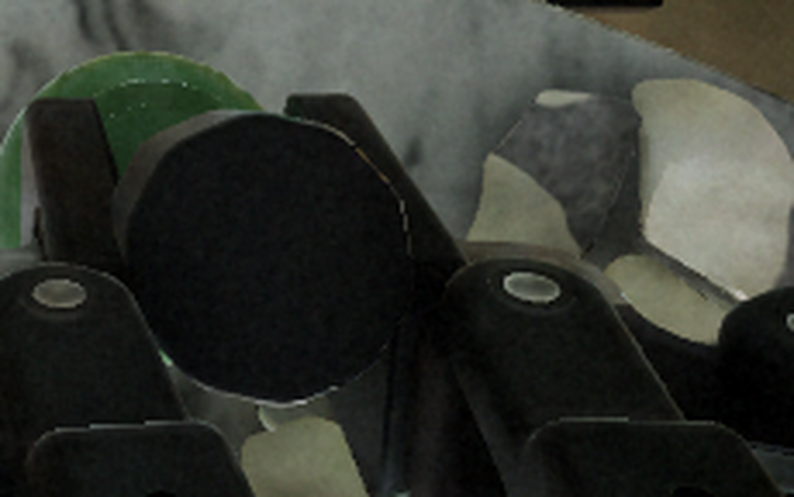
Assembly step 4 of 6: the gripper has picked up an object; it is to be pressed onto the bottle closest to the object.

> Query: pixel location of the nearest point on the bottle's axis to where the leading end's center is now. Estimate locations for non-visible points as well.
(166, 195)

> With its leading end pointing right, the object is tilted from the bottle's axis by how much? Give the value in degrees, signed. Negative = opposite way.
-6.6

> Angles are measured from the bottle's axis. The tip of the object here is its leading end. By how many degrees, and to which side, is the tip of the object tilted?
6.6° to the left

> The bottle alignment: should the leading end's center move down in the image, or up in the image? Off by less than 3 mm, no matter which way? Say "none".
up

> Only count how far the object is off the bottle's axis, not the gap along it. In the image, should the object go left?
Yes

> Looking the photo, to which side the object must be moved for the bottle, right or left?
Left

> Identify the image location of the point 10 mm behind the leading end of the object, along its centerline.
(256, 254)

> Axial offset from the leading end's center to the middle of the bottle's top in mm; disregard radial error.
Unclear from nearly end-on: about 29 to 48 mm. A look from the side would settle it.

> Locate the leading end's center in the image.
(233, 241)

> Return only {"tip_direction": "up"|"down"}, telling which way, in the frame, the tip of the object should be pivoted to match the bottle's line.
{"tip_direction": "down"}

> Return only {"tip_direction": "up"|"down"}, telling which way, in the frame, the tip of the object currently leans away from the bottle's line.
{"tip_direction": "up"}

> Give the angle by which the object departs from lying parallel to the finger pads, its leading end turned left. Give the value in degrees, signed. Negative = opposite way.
-1.2

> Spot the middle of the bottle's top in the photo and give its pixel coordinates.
(158, 199)

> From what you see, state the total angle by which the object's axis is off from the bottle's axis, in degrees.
8.4
